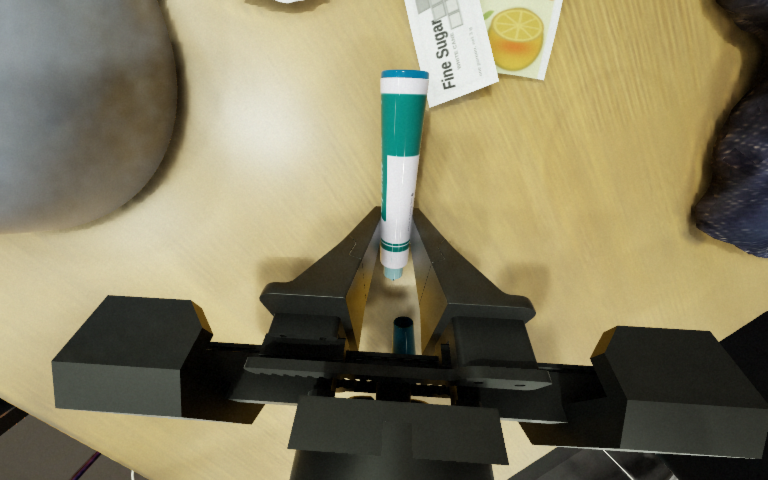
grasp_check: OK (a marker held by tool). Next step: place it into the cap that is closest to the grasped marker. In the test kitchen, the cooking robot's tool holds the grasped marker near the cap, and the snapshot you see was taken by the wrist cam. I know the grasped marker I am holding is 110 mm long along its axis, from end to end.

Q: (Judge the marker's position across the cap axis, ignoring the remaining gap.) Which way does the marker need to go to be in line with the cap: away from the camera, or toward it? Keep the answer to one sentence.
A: It needs to go toward the camera.
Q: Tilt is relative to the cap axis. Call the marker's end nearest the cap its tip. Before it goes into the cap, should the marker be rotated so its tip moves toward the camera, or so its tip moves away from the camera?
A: It should be rotated so its tip moves toward the camera.
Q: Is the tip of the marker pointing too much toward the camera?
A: No
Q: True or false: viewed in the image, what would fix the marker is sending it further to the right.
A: True
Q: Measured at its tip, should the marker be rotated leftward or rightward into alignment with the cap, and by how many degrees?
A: Rightward, 4°
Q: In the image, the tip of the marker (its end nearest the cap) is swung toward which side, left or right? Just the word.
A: left
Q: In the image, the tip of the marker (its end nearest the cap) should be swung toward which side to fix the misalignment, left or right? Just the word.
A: right
